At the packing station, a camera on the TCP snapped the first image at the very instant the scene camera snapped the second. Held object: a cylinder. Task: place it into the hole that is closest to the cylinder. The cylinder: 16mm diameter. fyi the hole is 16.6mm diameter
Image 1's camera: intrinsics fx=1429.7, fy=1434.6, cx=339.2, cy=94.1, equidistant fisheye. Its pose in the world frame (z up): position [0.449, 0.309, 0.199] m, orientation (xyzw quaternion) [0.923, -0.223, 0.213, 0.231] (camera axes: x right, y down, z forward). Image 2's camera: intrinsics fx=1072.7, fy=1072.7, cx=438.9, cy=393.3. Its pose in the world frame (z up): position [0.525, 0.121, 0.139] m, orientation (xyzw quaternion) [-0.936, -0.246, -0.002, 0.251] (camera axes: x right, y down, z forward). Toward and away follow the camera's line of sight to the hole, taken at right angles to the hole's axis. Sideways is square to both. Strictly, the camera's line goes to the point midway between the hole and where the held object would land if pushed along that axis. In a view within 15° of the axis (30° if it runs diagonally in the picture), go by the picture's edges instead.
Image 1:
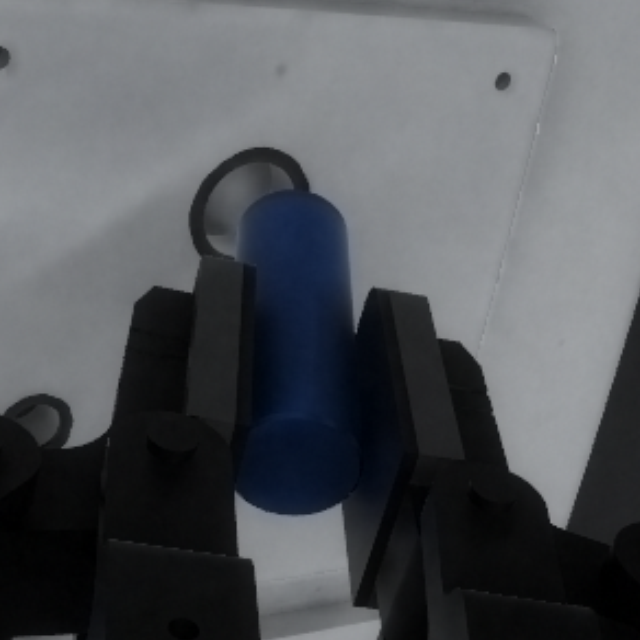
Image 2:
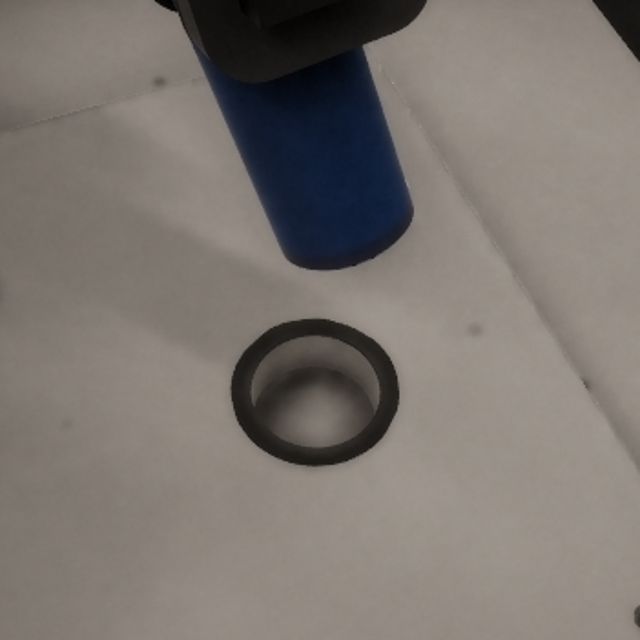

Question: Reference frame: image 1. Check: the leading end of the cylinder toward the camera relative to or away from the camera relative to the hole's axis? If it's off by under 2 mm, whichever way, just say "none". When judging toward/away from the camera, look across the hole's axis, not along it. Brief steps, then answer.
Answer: Image 1: leading end at (292, 235), hole at (250, 210)
Image 2: leading end at (348, 229), hole at (316, 389)
Let g be the gap along the axis, d the offset away from image 1's camera, and s the offset downward in image 1
s ≈ -1.4 mm
In image 1 it looks 6.8 mm out along the axis: 0.6 g + 0.8 d = 6.8
In image 2 it looks 18.5 mm out along the axis: 0.47 g - 0.87 d + 0.13 s = 18.5
Solving: g = 23.2 mm, d = -8.9 mm
So: Toward
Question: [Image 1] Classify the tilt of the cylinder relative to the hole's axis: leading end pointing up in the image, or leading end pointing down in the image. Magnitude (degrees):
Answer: Up, 24°
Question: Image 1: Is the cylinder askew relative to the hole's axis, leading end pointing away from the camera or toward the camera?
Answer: Away
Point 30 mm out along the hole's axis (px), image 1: (344, 293)
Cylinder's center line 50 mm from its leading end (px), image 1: (293, 467)
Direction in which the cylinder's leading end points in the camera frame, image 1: [-0.03, -0.45, 0.89]
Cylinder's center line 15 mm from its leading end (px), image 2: (305, 115)
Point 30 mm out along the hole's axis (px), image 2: (323, 254)
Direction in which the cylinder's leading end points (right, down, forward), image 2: [0.25, 0.70, 0.67]
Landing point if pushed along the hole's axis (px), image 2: (338, 334)
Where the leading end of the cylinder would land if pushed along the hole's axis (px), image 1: (222, 174)
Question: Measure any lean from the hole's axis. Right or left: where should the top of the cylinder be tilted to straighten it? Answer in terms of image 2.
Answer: right
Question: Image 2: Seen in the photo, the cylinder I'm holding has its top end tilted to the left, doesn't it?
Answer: Yes
